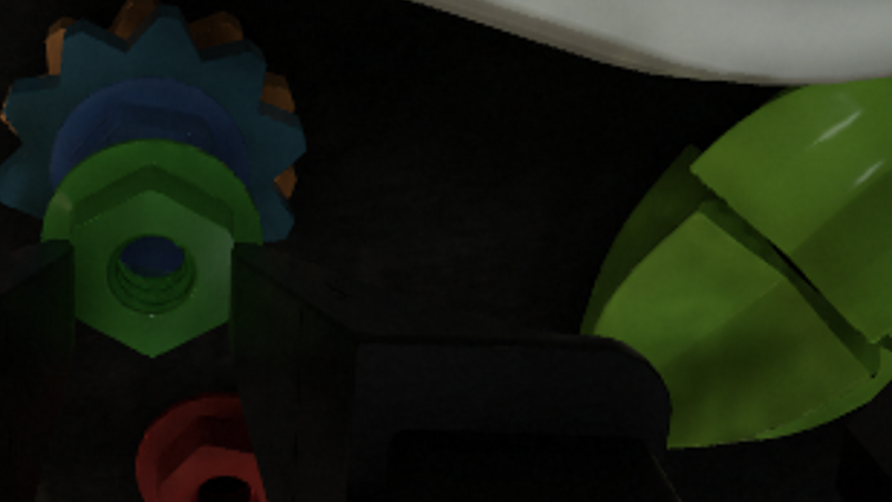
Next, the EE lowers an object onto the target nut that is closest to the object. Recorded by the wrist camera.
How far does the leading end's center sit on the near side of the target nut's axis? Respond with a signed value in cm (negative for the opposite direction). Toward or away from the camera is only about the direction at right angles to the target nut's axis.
-0.29
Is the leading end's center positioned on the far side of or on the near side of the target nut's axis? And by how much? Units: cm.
0.29 cm to the far side
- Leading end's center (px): (151, 238)
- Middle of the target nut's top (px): (149, 199)
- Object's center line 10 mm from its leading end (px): (151, 268)
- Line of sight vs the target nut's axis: 23°
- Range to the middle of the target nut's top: 21.1 cm
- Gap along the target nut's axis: 0.86 cm
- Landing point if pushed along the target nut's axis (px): (151, 216)
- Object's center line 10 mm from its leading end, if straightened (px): (152, 266)
